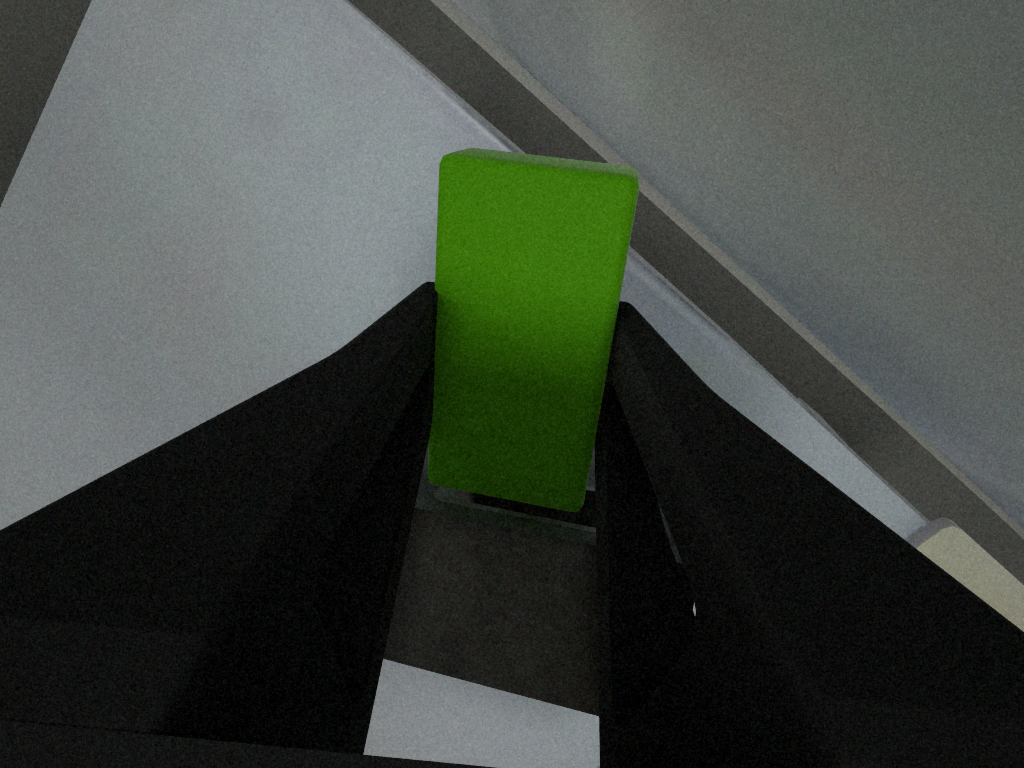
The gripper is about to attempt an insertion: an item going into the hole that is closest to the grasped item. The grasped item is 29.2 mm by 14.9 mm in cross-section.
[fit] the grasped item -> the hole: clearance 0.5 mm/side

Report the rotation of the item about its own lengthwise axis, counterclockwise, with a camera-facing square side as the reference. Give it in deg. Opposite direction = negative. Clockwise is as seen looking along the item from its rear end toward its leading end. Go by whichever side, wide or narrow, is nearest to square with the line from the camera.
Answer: -8
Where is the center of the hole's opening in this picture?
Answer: (537, 497)
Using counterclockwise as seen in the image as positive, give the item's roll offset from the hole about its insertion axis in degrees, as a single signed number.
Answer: 4
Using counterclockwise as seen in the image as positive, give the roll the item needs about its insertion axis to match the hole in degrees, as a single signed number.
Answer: -4
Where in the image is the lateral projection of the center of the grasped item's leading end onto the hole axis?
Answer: (539, 483)
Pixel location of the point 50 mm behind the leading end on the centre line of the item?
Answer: (538, 215)
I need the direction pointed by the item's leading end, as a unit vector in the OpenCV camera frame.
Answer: [-0.09, 0.90, 0.43]
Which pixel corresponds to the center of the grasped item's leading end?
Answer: (509, 479)
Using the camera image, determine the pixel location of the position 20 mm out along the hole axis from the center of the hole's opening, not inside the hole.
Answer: (549, 397)
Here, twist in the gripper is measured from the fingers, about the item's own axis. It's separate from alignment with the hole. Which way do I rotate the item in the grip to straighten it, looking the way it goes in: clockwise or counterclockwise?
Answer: counterclockwise
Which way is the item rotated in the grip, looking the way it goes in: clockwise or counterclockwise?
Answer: clockwise
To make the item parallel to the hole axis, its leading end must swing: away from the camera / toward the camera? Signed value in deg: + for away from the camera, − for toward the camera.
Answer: -11
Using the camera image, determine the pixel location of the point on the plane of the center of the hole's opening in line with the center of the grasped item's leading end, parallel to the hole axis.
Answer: (507, 493)
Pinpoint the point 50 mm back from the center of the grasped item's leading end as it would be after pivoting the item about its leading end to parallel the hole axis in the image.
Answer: (538, 210)
